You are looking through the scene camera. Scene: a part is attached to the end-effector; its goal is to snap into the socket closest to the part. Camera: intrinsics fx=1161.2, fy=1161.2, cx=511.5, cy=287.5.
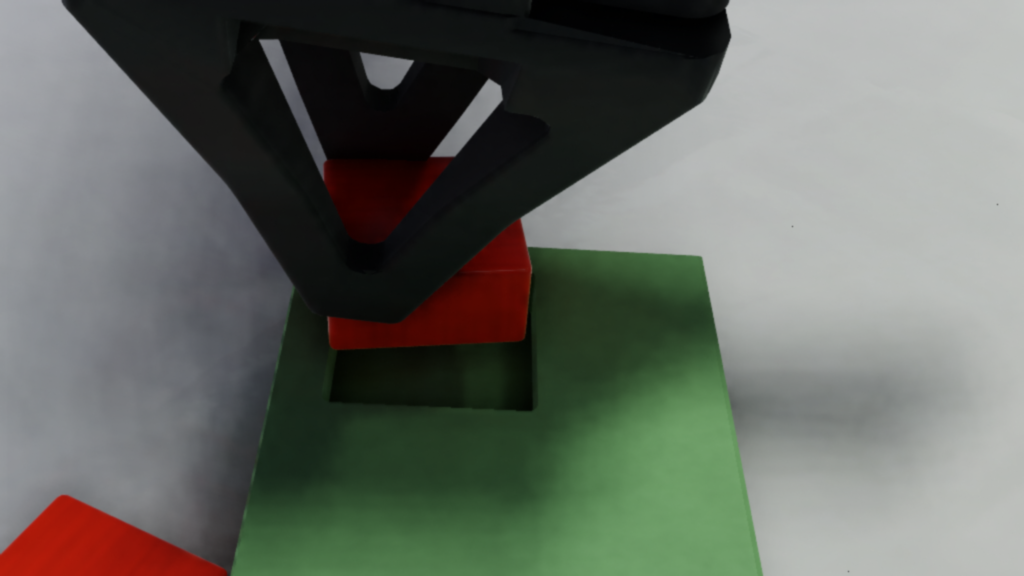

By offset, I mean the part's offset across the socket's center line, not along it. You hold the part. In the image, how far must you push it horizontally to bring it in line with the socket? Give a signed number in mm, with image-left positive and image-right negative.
-2.5 mm
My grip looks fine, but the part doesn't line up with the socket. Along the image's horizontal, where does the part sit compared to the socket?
To the left of it.
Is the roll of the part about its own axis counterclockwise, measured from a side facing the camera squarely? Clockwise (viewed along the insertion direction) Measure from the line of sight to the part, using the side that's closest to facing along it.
yes
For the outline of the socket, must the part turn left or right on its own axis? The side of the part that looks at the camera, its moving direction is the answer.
left
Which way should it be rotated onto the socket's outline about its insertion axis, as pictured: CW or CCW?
CW
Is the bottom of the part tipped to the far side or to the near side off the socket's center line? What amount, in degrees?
0°
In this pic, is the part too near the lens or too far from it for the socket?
Too far
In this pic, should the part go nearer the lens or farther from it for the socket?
Nearer
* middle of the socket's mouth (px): [435, 331]
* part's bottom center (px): [421, 283]
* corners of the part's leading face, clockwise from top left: [326, 228], [501, 222], [526, 343], [329, 352]
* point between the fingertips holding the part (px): [365, 237]
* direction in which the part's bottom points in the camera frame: [-0.06, 0.75, 0.66]
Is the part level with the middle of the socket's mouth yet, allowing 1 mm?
no
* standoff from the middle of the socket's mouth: 0.41 cm
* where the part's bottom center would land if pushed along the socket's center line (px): [421, 301]
